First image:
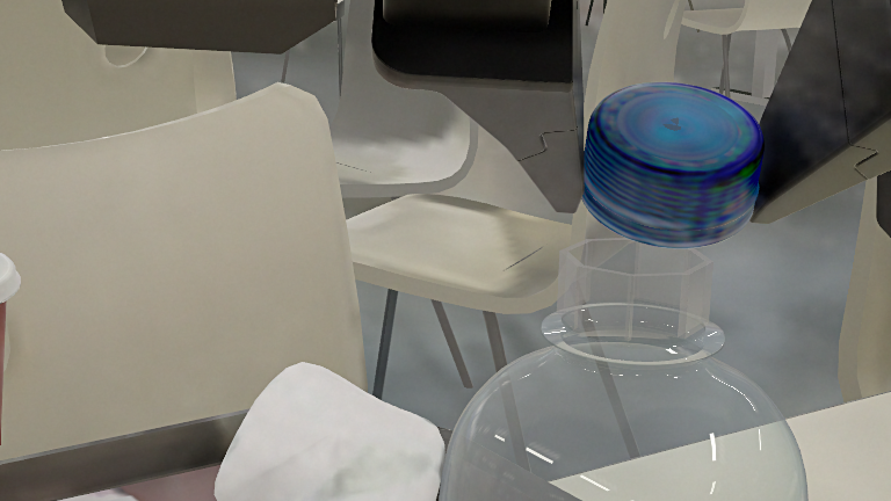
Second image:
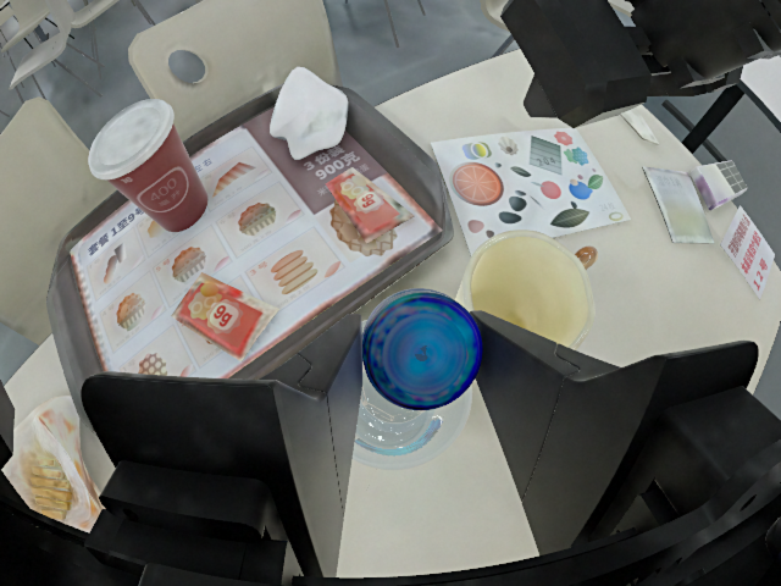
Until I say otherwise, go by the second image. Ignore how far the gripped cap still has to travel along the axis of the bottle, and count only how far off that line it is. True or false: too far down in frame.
False
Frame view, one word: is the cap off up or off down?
up
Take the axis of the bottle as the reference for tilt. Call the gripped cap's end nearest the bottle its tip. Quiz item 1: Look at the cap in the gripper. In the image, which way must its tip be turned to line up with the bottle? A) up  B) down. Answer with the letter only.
B
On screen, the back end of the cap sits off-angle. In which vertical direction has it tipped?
Down
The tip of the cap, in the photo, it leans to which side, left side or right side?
left
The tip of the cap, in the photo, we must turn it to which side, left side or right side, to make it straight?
right
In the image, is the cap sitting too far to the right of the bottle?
Yes
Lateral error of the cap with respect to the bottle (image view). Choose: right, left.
Right
